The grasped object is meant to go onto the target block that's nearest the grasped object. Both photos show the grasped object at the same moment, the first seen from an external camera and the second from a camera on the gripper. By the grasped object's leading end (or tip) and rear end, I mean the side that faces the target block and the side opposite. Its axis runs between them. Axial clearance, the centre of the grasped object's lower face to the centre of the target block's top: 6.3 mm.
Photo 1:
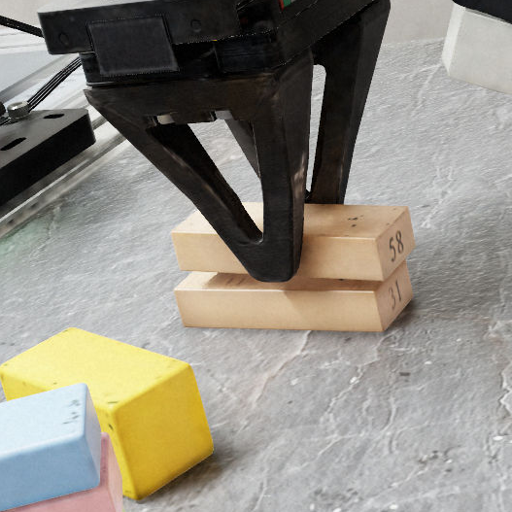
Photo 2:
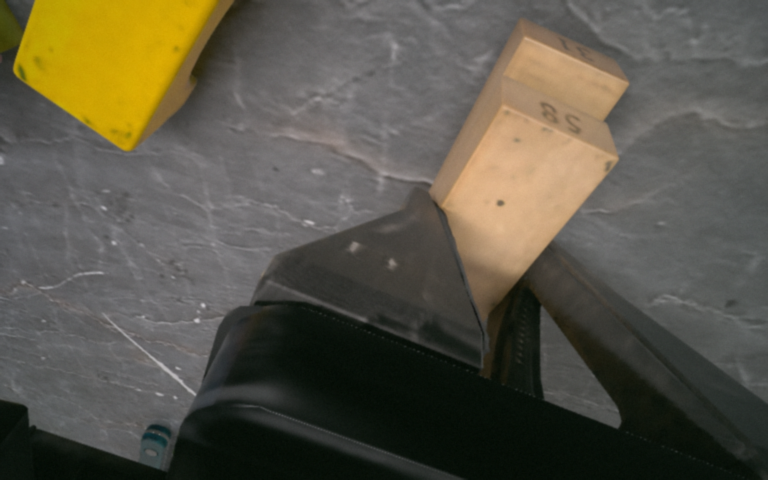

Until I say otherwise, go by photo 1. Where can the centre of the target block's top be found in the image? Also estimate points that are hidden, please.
(286, 273)
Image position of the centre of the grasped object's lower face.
(295, 259)
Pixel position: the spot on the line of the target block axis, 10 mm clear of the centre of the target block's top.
(280, 245)
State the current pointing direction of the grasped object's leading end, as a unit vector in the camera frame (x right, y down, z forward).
[0.19, 0.92, 0.36]
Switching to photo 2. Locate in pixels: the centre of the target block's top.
(491, 198)
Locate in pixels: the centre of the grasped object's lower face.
(468, 227)
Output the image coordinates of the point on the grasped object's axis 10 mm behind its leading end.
(467, 254)
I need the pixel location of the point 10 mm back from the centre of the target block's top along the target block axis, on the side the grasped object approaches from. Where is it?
(491, 221)
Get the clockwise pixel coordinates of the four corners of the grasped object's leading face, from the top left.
(502, 72), (608, 122), (446, 331), (370, 301)
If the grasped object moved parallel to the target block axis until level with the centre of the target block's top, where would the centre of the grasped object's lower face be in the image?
(469, 213)
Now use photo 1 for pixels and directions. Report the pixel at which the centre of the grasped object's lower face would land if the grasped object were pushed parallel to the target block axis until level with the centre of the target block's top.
(300, 277)
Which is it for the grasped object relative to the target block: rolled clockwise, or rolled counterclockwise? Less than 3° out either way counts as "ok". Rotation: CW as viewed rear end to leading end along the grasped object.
ok
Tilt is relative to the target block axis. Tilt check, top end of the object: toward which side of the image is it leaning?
Right
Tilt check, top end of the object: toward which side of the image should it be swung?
Left
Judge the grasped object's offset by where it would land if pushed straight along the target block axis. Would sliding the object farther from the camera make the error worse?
No
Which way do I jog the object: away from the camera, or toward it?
away
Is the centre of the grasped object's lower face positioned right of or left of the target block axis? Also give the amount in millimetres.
Right, 4 mm
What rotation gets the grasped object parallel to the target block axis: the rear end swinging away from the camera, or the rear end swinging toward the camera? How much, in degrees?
Away, 1.0°
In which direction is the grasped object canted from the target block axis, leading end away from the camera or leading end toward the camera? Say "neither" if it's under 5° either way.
neither
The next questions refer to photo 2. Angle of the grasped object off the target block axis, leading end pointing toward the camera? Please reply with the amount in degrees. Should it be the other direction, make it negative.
1.8
